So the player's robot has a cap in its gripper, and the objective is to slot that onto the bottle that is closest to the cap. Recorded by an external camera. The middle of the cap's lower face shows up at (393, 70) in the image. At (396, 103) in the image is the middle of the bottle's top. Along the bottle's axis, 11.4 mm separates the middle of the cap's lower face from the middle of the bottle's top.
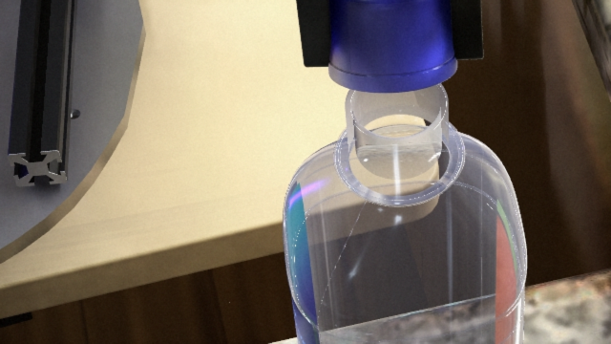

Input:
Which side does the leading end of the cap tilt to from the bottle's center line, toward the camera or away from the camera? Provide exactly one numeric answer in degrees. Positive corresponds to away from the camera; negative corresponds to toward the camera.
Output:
-27
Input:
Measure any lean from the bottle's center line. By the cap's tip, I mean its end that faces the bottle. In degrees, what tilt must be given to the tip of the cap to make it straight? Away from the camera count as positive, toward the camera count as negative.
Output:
+27°
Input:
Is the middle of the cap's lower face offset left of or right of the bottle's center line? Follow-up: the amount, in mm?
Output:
0 mm
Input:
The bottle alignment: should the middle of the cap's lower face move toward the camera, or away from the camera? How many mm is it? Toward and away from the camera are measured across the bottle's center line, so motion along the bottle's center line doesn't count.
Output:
Toward, 1 mm
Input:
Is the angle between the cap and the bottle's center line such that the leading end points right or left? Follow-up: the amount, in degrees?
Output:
0 degrees
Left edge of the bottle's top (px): (344, 106)
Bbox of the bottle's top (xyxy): [344, 65, 448, 142]
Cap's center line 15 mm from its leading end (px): (389, 10)
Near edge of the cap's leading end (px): (394, 93)
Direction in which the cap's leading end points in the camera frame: [0.07, 0.91, 0.40]
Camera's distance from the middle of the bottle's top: 44.2 cm
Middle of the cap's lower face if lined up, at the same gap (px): (394, 71)
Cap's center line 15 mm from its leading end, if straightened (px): (390, 26)
